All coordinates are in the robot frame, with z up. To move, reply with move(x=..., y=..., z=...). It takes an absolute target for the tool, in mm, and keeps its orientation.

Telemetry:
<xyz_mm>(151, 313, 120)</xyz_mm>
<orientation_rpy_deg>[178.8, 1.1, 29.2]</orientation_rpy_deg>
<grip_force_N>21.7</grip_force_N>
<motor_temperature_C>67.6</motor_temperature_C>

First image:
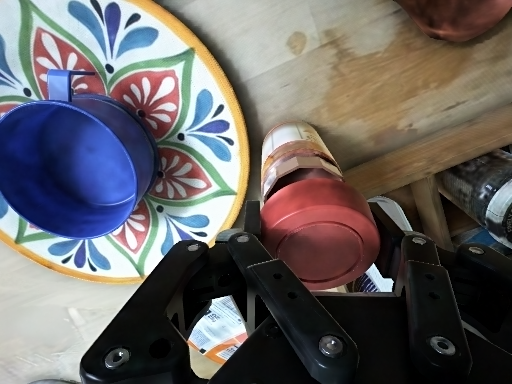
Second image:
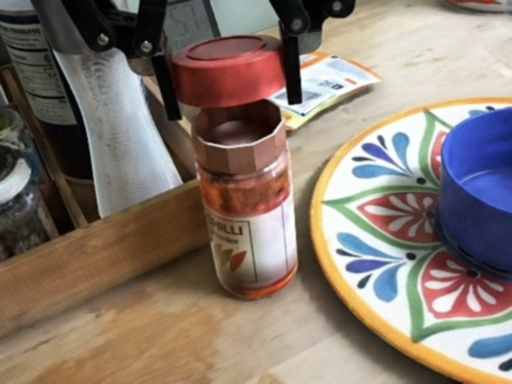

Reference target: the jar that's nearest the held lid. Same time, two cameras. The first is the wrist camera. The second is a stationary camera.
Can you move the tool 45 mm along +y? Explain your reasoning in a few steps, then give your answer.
Now at (151, 313, 120)
Move by (0, 45, 0)
x: 151 + 0 = 151
y: 313 + 45 = 358
z: 120 + 0 = 120
So: move(x=151, y=358, z=120)
